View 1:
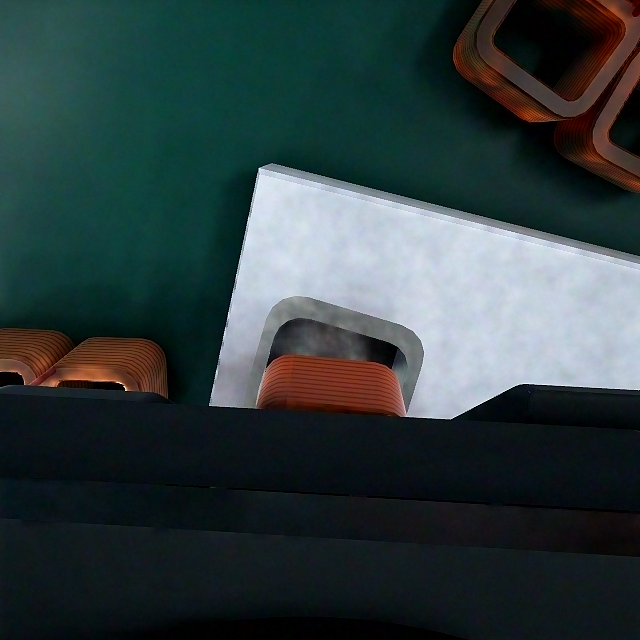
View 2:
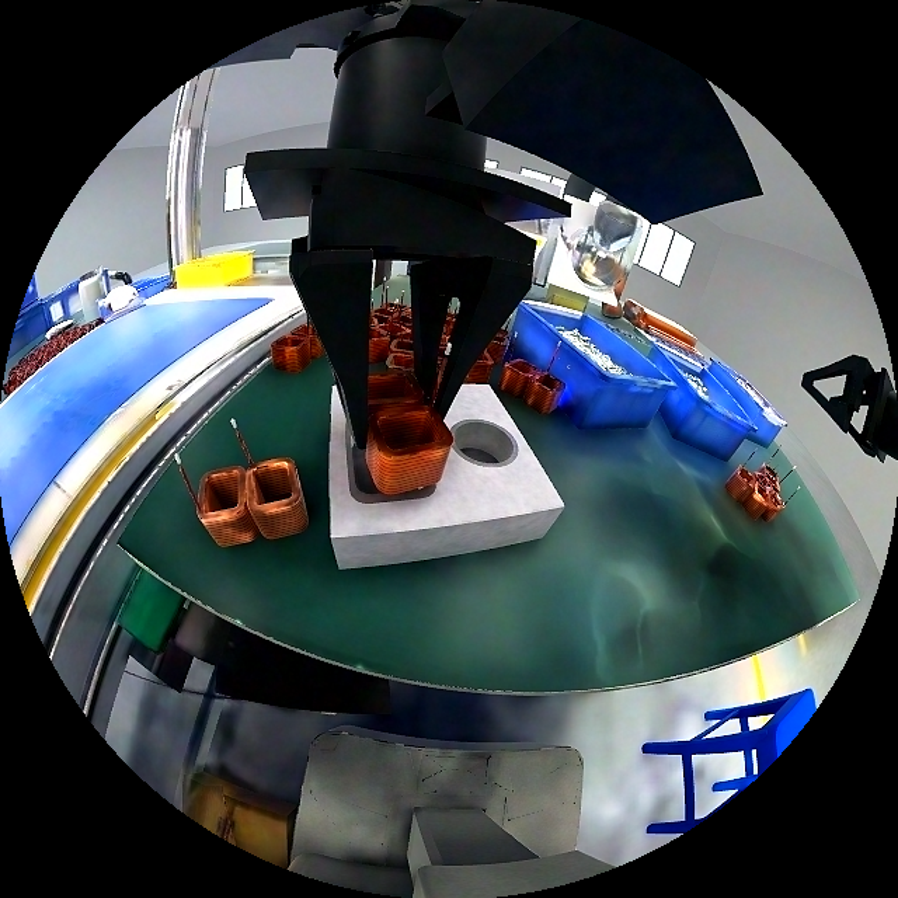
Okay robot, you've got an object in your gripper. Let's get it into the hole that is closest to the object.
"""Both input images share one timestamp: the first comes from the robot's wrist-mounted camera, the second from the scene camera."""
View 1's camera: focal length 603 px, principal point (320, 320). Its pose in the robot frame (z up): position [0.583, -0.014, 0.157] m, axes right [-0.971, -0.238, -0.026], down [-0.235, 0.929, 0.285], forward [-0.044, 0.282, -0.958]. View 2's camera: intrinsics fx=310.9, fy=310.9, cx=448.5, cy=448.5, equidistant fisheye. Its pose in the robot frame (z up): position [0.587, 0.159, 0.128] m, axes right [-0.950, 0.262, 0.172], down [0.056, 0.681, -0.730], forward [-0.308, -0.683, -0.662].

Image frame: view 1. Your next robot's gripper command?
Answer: Swing the object's back end 4° toward the camera, pivoting on its leading end. Twist it 11° clockwise, as seen from its back end. Shift the object 2.3 mm left and 4.0 mm toward the camera. Then push it straight in.
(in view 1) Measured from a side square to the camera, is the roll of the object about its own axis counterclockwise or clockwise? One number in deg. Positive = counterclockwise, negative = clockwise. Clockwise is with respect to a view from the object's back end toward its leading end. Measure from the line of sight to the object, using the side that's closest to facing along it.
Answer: -1
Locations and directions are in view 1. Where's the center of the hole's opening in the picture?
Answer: (317, 436)
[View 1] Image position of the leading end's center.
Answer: (325, 461)
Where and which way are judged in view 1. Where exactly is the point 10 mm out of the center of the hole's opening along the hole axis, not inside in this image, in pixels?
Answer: (315, 457)
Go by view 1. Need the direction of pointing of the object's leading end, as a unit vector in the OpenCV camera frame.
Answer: [0.02, -0.34, 0.94]
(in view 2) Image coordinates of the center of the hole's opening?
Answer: (385, 446)
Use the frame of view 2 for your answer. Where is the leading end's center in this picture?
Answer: (392, 444)
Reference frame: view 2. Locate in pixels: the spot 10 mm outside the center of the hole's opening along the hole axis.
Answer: (386, 430)
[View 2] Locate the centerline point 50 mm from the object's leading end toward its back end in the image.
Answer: (405, 345)
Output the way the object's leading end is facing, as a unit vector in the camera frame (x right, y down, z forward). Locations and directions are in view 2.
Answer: [-0.20, 0.69, 0.70]
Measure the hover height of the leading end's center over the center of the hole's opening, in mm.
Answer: 4.4 mm
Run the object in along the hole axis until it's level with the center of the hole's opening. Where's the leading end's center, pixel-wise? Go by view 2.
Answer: (392, 451)
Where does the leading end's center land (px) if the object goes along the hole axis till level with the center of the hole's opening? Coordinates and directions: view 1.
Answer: (326, 452)
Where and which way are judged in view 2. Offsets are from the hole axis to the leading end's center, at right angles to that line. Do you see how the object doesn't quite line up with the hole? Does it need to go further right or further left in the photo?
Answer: It needs to go further left.
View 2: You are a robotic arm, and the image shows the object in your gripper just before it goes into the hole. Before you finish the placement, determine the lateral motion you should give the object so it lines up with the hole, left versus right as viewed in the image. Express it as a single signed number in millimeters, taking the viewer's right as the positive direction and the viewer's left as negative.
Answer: -3.6 mm
